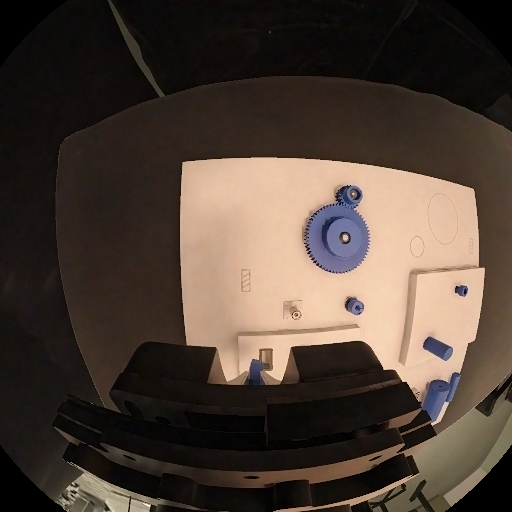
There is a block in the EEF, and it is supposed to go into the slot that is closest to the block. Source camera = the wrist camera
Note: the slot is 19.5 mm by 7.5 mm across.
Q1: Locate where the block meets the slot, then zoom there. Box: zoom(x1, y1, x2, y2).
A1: zoom(210, 320, 310, 420)
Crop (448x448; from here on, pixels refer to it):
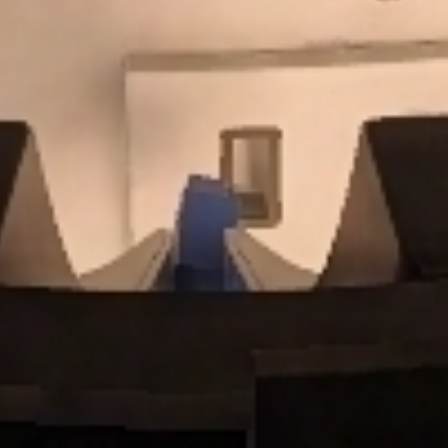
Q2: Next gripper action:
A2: Tilt the block's rear end 4 deg further from the camera, pivoting on its leading end. Roll it 14 deg anticlockwise, as seen from its rear end. Shift the block 10.9 mm to the right and 6.6 mm further from the camera. Then slide it straight in.
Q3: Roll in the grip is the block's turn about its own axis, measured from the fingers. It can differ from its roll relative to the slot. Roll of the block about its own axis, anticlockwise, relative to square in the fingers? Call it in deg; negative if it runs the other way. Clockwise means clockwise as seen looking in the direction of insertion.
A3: -13
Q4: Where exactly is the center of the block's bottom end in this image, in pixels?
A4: [196, 220]
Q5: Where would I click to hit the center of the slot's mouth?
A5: [250, 179]
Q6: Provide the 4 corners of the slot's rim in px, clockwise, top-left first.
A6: [232, 138], [269, 137], [269, 217], [232, 219]
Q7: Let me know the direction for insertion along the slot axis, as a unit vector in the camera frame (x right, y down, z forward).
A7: [-0.01, -0.03, 1.00]
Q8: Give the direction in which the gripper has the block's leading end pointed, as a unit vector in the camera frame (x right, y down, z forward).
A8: [-0.02, 0.04, 1.00]
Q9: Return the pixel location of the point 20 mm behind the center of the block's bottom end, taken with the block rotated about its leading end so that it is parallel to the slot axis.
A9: [196, 282]
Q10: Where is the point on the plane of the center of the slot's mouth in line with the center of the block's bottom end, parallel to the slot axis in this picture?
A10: [195, 155]
